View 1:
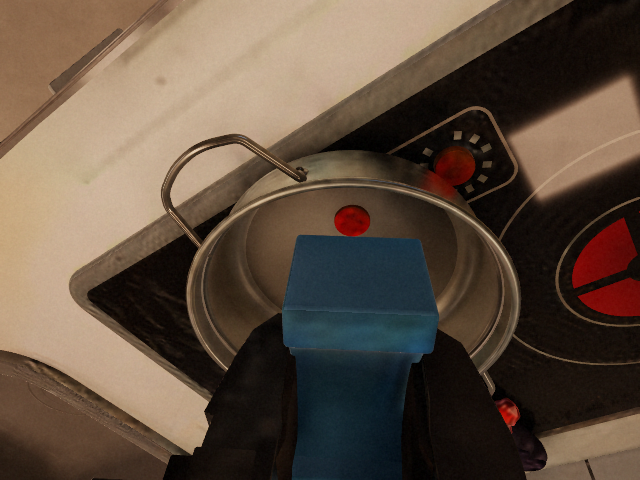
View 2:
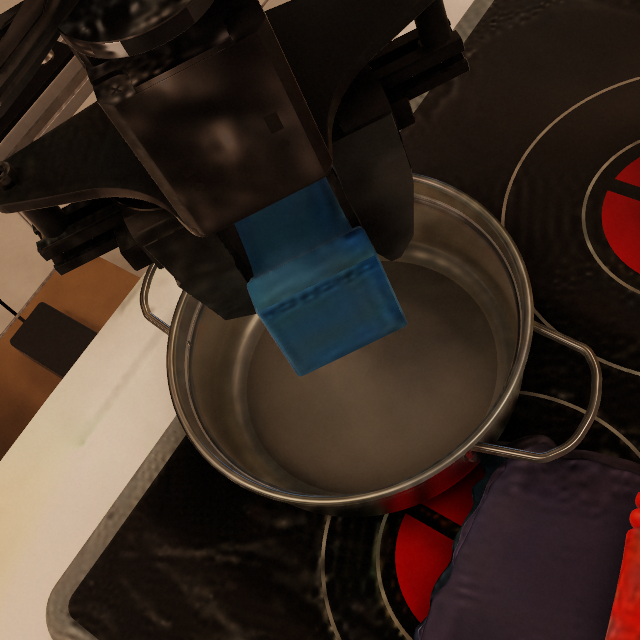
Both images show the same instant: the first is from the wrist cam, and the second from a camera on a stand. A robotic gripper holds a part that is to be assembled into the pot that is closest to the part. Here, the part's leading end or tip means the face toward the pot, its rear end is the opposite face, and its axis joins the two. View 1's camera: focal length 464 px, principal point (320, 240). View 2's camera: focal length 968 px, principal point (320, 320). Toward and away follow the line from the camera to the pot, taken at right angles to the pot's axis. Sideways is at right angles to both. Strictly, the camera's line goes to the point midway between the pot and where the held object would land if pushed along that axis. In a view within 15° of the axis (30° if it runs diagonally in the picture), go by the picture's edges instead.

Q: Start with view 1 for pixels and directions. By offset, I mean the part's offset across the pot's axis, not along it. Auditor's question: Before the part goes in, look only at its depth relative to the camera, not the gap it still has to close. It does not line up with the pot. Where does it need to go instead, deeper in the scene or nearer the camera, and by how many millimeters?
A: Deeper in the scene, 10.1 mm

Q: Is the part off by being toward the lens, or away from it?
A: Toward the lens, 10.1 mm.

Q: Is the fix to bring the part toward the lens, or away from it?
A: Away from the lens, 10.1 mm.

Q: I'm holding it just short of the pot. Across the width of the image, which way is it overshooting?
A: To the right.

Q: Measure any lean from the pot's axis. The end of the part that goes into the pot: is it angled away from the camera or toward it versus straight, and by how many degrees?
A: Away from the camera, 6.4°

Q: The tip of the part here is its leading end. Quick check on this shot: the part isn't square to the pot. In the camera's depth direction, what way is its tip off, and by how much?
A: Away from the camera, 6.4°

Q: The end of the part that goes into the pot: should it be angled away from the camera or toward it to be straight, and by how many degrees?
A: Toward the camera, 6.4°
